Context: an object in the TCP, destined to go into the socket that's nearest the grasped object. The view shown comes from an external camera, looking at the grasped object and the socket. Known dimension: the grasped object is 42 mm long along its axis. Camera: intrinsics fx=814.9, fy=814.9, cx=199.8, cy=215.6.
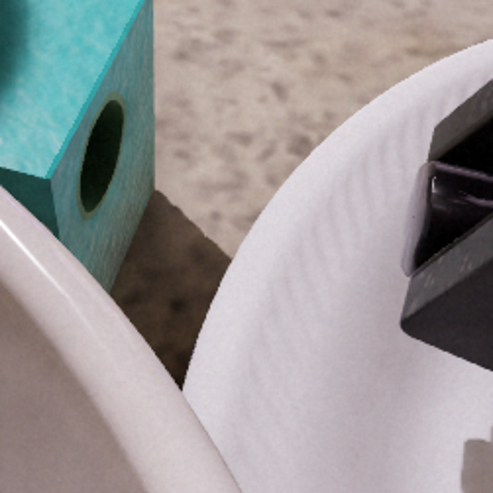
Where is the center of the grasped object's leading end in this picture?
[408, 215]
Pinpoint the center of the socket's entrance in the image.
[102, 156]
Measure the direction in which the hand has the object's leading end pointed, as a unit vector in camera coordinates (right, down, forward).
[-0.96, -0.27, 0.12]
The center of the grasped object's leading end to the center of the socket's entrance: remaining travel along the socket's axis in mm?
42.6 mm
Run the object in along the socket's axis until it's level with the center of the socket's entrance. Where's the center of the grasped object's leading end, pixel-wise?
[87, 135]
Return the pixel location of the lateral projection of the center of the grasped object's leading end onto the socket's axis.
[397, 231]
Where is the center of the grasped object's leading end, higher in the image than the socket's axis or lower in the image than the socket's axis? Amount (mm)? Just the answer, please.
2.4 mm higher
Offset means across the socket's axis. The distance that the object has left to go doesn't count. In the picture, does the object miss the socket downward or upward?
It misses upward in the picture.
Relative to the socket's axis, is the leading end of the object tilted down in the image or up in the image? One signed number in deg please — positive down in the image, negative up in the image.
-1
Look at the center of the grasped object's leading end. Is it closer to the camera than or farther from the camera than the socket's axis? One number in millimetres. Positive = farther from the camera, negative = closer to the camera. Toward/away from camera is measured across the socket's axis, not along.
-9.4
